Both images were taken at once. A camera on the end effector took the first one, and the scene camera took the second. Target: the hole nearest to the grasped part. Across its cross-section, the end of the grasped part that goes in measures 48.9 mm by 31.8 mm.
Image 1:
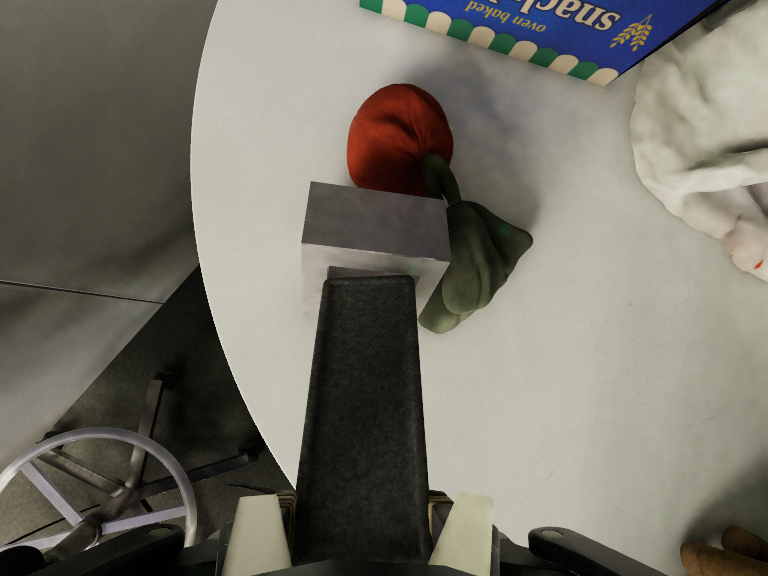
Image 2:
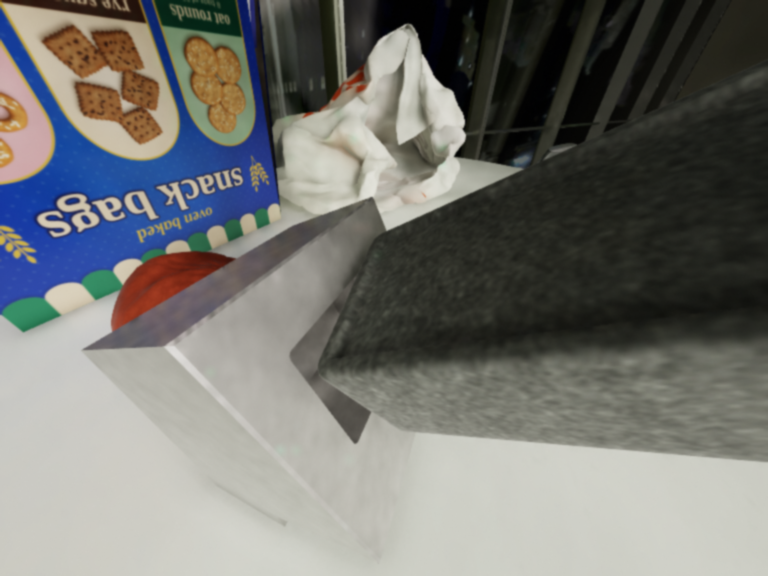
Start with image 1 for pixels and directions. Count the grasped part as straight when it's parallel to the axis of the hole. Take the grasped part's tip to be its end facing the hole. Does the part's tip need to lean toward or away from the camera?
It needs to lean toward the camera.
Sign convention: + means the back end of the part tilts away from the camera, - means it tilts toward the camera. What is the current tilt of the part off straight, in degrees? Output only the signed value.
-8
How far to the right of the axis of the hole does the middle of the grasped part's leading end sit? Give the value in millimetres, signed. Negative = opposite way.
0
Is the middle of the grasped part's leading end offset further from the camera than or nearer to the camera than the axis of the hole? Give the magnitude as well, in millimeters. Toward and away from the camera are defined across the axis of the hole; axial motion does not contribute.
Nearer, 3 mm
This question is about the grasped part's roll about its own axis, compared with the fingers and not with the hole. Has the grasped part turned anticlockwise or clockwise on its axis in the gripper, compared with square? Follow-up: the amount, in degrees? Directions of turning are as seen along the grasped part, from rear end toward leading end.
Anticlockwise, 6°
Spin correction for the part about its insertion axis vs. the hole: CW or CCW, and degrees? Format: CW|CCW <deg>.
CW 14
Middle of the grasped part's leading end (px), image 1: (371, 293)
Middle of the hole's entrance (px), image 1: (370, 287)
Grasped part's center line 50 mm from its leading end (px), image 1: (369, 375)
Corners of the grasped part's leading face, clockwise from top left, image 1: (326, 276), (411, 273), (411, 308), (335, 311)
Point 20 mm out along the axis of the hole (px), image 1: (369, 318)
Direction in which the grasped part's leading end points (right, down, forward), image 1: [0.00, -0.77, 0.63]
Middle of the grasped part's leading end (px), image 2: (381, 324)
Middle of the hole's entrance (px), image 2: (368, 333)
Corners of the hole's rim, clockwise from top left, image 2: (378, 248), (410, 322), (355, 448), (287, 355)
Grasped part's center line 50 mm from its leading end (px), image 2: (593, 282)
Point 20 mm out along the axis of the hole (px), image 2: (429, 330)
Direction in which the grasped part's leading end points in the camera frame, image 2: [-0.79, 0.23, 0.56]
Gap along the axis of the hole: 6 mm
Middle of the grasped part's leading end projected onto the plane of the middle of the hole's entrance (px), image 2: (364, 325)
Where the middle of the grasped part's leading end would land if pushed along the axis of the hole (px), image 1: (371, 284)
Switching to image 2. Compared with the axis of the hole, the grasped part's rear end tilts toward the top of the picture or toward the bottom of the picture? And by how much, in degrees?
Up, 5°
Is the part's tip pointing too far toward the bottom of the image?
Yes
